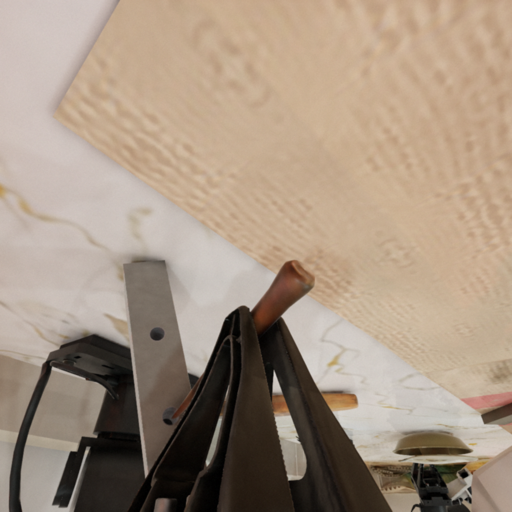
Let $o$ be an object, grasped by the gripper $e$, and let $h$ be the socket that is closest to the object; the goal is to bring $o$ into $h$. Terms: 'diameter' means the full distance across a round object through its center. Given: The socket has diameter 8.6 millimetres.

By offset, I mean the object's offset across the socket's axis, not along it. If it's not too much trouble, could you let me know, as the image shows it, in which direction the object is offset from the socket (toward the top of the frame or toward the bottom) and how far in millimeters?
Toward the bottom of the frame, 2 mm

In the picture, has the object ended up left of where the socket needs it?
No

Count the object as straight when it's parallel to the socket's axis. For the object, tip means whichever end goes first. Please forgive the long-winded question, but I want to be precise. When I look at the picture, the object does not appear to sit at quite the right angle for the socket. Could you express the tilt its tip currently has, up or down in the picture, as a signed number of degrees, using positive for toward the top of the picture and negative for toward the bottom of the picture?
-19°

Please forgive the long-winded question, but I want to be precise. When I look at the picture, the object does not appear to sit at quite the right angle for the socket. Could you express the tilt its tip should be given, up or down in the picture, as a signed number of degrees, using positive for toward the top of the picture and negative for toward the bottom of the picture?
+19°

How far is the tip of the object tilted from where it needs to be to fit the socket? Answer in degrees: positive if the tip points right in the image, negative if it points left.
-17°
